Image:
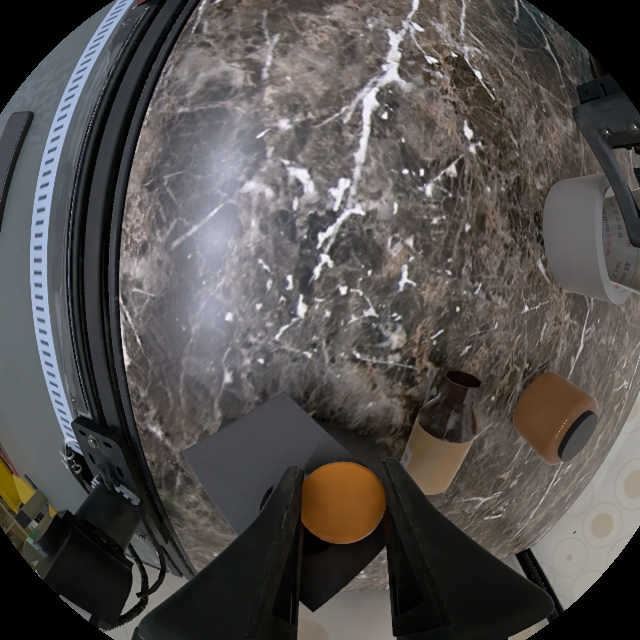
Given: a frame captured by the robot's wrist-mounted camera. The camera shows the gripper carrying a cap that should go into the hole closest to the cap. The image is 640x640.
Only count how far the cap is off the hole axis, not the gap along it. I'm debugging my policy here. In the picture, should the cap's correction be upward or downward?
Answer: Downward
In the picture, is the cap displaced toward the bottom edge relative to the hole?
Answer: No
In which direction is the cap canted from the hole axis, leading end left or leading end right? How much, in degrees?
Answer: 11.8° right
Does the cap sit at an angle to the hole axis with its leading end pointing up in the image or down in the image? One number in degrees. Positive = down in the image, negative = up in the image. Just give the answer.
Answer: 0.0
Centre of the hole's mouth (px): x=304, y=513
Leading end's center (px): x=342, y=506
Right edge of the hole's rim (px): x=349, y=513
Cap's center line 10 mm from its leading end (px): x=341, y=501
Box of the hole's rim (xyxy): [259, 474, 349, 554]
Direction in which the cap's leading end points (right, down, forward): [0.11, 0.79, 0.61]
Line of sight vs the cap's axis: 11.7°
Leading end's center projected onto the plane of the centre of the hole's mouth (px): x=341, y=508
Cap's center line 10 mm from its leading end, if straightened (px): x=347, y=501
